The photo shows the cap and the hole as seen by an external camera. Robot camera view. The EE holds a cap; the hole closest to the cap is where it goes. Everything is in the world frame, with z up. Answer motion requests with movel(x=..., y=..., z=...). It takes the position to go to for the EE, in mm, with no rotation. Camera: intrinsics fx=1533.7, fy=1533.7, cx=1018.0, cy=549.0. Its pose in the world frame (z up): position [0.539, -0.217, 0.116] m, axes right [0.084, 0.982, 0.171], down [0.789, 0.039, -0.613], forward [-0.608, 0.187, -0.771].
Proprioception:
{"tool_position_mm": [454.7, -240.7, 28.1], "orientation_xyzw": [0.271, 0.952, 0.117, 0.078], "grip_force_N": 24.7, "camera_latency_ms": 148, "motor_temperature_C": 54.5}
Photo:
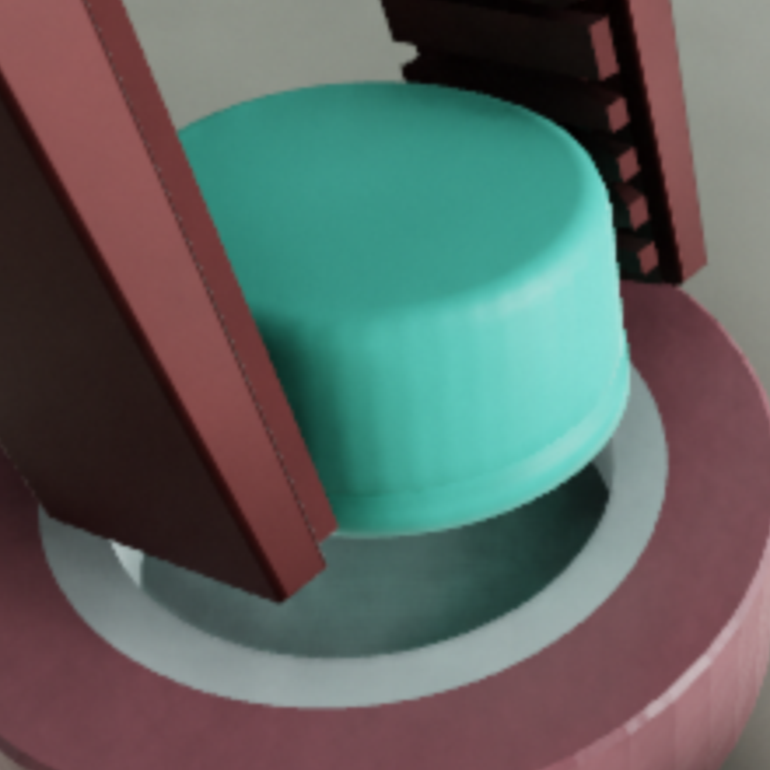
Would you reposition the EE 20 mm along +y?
movel(x=454.7, y=-220.7, z=28.1)
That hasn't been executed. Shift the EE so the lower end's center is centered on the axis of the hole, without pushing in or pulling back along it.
movel(x=458.6, y=-243.2, z=28.1)
